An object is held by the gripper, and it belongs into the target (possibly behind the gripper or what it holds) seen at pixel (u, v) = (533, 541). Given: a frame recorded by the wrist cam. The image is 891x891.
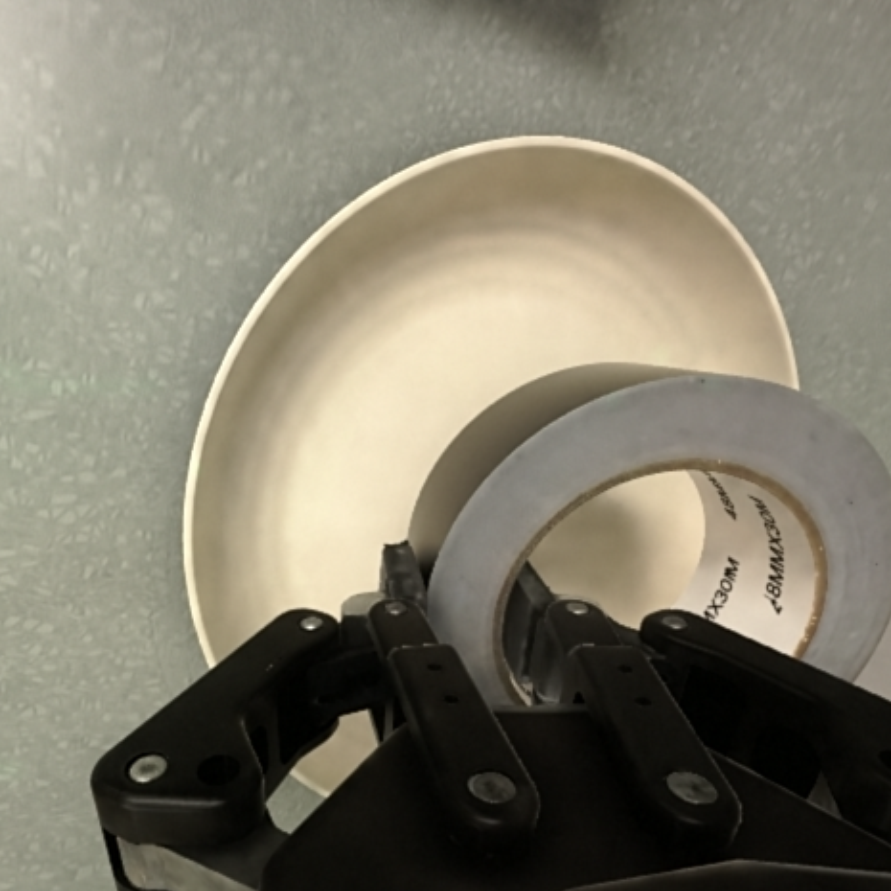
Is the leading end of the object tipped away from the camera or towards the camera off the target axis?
away
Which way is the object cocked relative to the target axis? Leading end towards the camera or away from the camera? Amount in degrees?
away, 14°
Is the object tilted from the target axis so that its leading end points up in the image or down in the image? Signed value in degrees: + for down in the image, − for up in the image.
-11
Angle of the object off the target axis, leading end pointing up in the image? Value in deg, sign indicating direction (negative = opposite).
11
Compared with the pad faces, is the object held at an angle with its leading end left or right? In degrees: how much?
right, 1°
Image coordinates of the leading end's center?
(583, 552)
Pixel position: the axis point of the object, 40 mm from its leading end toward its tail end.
(637, 604)
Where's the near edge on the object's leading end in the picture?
(424, 479)
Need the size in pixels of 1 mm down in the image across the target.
2.8
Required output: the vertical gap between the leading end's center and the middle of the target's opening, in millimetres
28.1 mm
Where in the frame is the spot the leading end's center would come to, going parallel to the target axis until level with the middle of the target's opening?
(534, 533)
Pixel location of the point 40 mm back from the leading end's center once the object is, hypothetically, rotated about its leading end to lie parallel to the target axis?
(680, 590)
